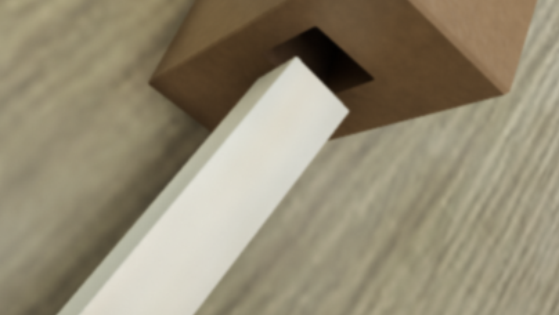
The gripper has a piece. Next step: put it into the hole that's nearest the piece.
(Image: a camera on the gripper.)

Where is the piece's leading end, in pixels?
(302, 93)

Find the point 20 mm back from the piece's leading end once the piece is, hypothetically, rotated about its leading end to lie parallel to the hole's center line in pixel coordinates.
(246, 217)

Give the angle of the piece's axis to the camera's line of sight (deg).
57

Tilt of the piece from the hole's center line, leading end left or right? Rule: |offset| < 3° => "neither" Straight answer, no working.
Right

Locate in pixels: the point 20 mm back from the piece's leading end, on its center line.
(216, 200)

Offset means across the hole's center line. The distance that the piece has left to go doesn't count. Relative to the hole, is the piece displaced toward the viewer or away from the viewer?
Away from the viewer

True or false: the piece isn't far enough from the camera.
False

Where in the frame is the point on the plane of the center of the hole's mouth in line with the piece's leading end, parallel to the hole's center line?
(310, 75)

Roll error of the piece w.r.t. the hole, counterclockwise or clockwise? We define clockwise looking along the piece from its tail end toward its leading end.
Counterclockwise

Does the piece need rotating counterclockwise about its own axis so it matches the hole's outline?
No

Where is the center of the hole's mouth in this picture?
(315, 66)

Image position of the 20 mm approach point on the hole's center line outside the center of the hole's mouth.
(260, 189)

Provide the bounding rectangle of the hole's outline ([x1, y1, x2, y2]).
[260, 25, 375, 100]

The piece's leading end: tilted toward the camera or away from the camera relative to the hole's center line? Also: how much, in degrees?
0°

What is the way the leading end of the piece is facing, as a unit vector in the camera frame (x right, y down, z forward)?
[0.62, -0.72, 0.31]

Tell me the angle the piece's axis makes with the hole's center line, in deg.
12

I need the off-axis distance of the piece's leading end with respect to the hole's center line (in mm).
2.4
